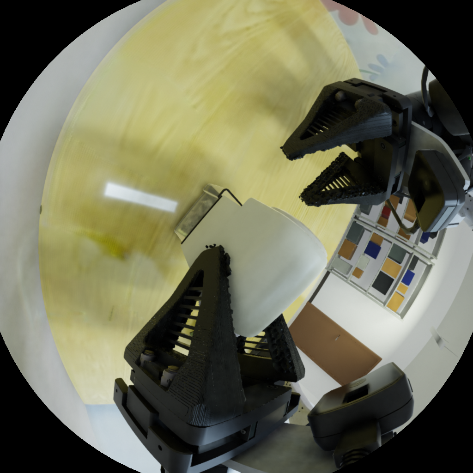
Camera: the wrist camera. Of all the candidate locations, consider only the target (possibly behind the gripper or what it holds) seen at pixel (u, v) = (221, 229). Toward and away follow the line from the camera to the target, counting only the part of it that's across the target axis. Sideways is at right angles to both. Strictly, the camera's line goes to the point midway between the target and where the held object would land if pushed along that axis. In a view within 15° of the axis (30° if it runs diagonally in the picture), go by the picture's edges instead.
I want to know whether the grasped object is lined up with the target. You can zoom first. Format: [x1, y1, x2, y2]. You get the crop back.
[110, 100, 330, 320]
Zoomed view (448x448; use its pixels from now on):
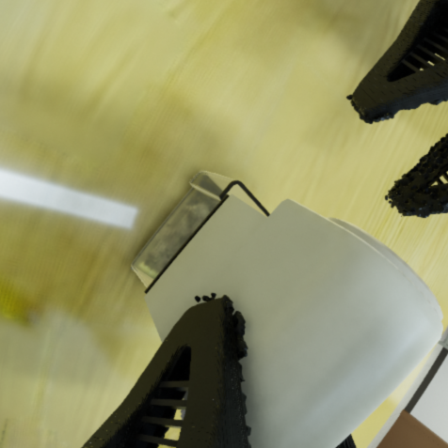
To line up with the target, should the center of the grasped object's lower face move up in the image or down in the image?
up
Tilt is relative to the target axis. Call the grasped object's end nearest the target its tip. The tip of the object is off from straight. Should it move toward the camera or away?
toward
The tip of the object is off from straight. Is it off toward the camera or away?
away
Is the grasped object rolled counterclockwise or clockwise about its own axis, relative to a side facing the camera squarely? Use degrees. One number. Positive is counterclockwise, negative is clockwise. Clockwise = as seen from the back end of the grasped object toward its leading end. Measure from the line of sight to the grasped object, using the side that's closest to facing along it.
10
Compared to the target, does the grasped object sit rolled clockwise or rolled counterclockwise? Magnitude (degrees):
1° counterclockwise
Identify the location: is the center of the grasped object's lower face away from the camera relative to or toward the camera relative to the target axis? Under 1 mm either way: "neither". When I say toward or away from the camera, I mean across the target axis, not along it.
toward
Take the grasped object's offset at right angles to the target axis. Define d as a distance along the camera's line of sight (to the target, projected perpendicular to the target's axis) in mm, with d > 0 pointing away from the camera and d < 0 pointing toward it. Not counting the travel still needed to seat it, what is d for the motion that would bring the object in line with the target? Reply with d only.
3
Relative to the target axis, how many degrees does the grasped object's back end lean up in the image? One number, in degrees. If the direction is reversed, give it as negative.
-5
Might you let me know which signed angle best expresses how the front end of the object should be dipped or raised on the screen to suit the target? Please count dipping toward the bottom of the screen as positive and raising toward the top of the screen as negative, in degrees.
+5°
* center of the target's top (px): [227, 263]
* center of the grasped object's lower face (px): [228, 276]
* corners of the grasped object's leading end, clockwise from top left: [228, 191], [301, 261], [228, 343], [142, 294]
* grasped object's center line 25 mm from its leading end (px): [256, 309]
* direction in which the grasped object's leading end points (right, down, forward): [-0.45, -0.45, 0.77]
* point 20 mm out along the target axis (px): [253, 284]
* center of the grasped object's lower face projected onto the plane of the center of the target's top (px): [217, 267]
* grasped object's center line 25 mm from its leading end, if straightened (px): [264, 307]
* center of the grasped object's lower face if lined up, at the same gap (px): [238, 272]
